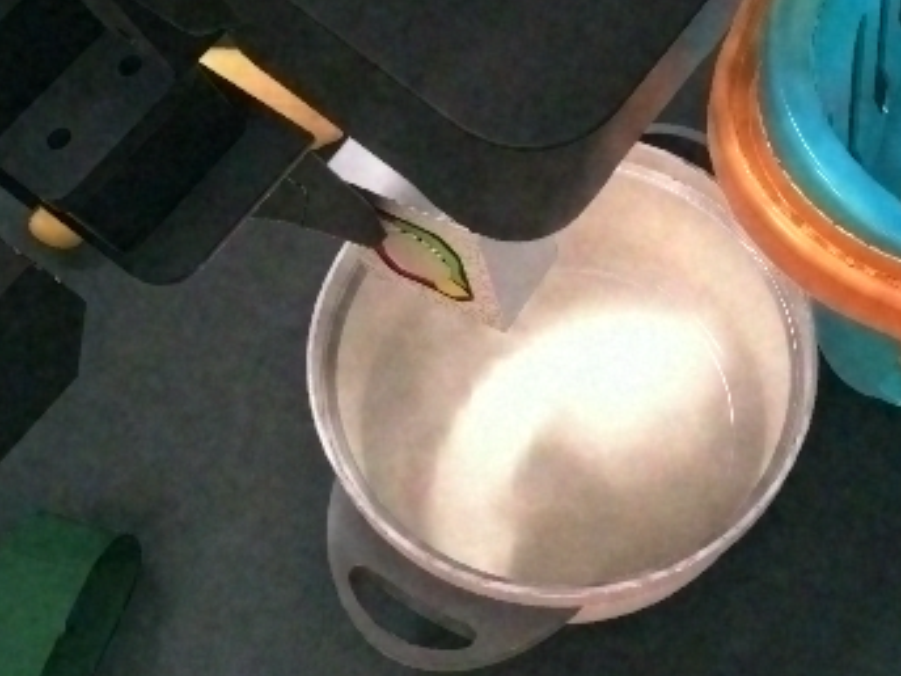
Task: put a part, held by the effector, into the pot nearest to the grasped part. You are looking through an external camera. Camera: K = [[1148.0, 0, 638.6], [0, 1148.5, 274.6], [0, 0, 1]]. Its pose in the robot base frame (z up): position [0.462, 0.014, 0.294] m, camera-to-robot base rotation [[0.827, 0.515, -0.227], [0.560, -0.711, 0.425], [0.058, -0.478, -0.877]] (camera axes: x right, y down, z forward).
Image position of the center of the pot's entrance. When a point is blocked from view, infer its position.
[566, 339]

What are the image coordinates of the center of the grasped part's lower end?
[463, 266]

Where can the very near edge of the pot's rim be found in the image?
[591, 587]

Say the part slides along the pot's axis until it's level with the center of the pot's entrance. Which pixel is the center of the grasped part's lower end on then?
[468, 298]

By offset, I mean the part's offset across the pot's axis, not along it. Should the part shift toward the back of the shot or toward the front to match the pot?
Toward the front

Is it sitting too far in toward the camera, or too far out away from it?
Too far out away from it

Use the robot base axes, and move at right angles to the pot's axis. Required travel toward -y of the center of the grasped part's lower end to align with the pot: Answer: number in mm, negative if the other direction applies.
-5

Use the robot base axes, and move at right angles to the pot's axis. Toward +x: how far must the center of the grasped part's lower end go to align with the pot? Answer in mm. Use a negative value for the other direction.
24

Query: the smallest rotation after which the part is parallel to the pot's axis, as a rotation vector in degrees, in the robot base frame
[0, 9, 0]

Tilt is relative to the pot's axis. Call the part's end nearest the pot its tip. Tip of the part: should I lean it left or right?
Left.

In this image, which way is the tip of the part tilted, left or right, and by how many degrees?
Right, 7 degrees

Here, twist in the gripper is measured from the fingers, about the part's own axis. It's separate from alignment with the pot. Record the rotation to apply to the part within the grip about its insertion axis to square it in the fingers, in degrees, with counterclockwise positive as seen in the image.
-9°

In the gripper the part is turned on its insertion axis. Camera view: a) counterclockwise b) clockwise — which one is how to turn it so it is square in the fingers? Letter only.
b

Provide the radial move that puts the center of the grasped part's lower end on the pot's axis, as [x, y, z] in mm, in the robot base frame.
[24.2, 4.7, 0.0]

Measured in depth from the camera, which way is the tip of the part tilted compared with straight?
Toward the camera

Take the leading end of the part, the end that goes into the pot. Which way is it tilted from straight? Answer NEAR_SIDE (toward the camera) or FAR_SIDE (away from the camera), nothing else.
NEAR_SIDE
